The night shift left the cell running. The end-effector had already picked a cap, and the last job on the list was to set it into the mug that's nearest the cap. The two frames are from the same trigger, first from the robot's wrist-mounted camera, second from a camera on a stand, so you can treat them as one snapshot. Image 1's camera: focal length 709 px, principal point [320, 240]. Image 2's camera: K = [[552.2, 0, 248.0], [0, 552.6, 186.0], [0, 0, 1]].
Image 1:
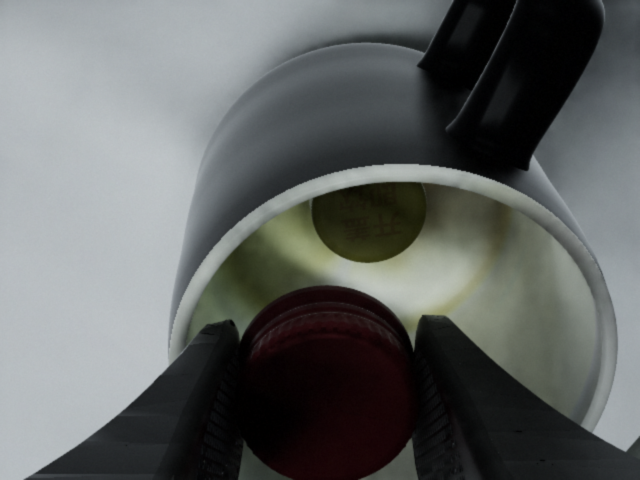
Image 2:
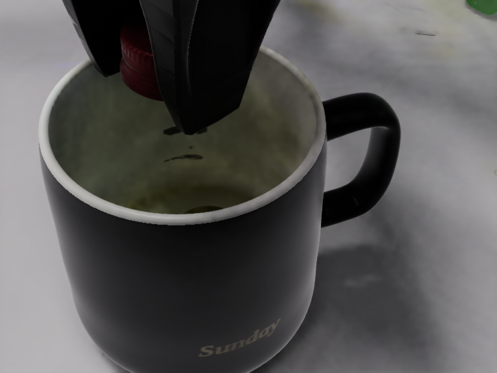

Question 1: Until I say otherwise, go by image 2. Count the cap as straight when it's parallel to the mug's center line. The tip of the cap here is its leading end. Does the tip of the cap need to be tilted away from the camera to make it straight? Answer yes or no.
yes
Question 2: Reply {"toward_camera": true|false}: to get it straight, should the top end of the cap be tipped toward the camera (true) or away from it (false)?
{"toward_camera": true}
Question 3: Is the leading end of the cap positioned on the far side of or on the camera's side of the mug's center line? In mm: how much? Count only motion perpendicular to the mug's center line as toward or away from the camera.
far side, 13.4 mm
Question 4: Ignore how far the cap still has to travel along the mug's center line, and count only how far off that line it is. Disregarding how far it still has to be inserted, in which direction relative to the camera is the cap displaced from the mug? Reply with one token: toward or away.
away
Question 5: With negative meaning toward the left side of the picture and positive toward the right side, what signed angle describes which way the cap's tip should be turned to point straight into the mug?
+5°
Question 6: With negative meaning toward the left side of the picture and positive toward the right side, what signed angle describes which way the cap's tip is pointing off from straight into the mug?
-5°
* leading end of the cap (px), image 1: [325, 367]
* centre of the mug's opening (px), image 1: [393, 380]
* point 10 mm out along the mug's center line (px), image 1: [400, 416]
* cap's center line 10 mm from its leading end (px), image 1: [327, 399]
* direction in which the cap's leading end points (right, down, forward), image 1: [-0.02, -0.33, 0.94]
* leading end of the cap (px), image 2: [173, 71]
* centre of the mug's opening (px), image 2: [185, 109]
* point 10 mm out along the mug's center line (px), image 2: [182, 81]
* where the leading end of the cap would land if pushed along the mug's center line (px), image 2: [174, 81]
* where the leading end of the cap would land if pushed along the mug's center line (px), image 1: [324, 354]
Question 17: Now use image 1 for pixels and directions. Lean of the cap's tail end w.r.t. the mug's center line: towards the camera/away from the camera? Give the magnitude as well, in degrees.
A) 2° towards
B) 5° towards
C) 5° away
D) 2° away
B
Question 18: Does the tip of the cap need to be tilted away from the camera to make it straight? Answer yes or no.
no
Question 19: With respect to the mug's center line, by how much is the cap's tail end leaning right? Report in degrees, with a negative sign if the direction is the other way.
1
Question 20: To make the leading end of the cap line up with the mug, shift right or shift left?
right
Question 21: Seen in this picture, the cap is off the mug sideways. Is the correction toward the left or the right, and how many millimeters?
Toward the right, 11.7 mm
